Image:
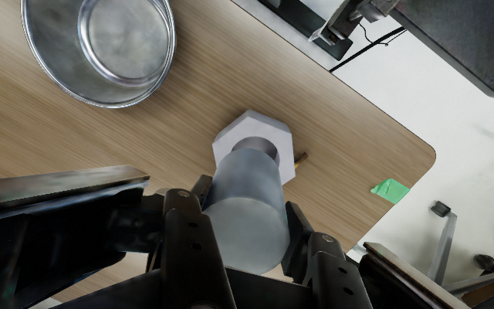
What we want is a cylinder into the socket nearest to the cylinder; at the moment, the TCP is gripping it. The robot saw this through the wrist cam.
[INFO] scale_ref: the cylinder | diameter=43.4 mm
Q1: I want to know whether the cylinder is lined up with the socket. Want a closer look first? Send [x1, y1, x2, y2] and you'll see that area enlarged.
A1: [170, 80, 370, 280]
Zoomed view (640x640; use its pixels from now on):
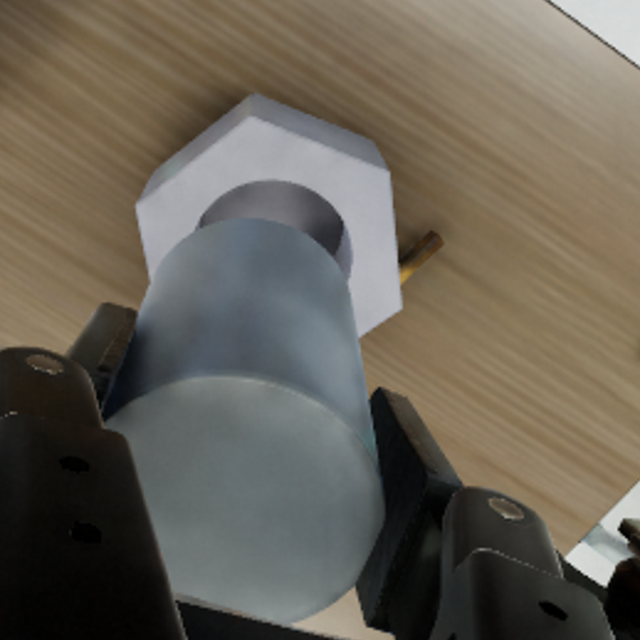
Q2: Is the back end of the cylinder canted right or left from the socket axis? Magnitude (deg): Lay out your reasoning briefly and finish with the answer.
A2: Leading end at [249, 315]
50 mm back along its center line: [233, 461]
If it were straight, that would be at [239, 454]
The difference has a component of 5.8 px left
At about 6.58 px/mm, that's 5.8 / 6.58 = 0.9 mm
Its back end leans asin(0.9 / 50) = 1° that way, so its leading end points right
Answer: Left, 1°
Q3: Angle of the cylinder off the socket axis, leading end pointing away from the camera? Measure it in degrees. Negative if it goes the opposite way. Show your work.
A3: If it were straight, the cylinder would be seen about 25° from end-on
It's seen about 26° from end-on
Its back end leans 26 - 25 = 1° away from the camera, so its leading end points toward the camera
Answer: -1
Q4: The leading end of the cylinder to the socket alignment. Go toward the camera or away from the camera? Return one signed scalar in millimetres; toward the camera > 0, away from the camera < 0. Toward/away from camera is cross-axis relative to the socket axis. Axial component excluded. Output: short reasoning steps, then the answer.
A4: Leading end at [249, 315], socket at [270, 258]
Gap along the axis ≈ 64.8 mm
Pushed straight in, it lands at [255, 219]
Its miss has a component of 38.4 px toward the camera
Scale that way ≈ 3.28 px/mm
Offset = 38.4 / 3.28 = 11.7 mm
Answer: -11.7
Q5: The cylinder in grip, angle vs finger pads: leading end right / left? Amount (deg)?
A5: 0°
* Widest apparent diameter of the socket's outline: 163 px
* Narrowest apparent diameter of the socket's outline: 152 px
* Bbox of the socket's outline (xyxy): [189, 180, 352, 332]
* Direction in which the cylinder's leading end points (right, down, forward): [0.05, -0.35, 0.93]
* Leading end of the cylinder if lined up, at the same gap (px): [269, 365]
